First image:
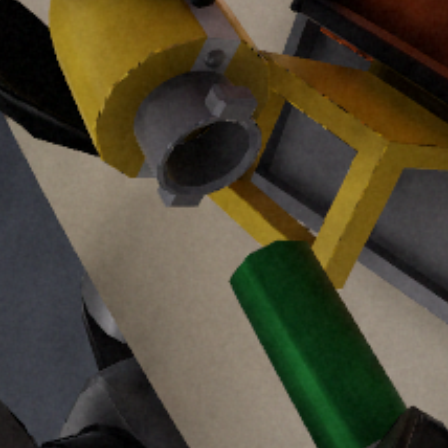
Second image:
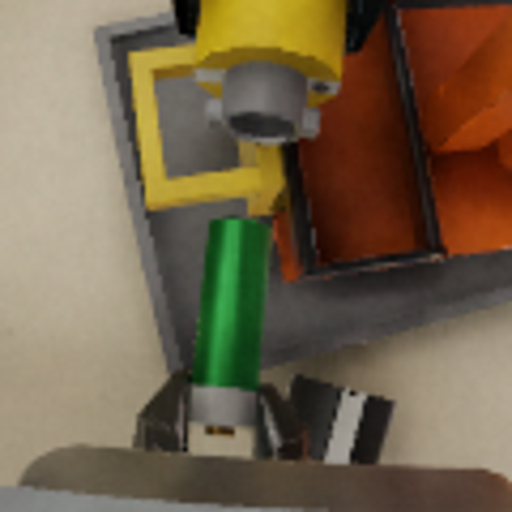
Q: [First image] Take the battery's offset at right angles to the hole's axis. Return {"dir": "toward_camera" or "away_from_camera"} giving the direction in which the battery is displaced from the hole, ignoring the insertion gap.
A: {"dir": "away_from_camera"}
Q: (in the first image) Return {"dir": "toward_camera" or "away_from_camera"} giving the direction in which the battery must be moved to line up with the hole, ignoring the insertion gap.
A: {"dir": "toward_camera"}
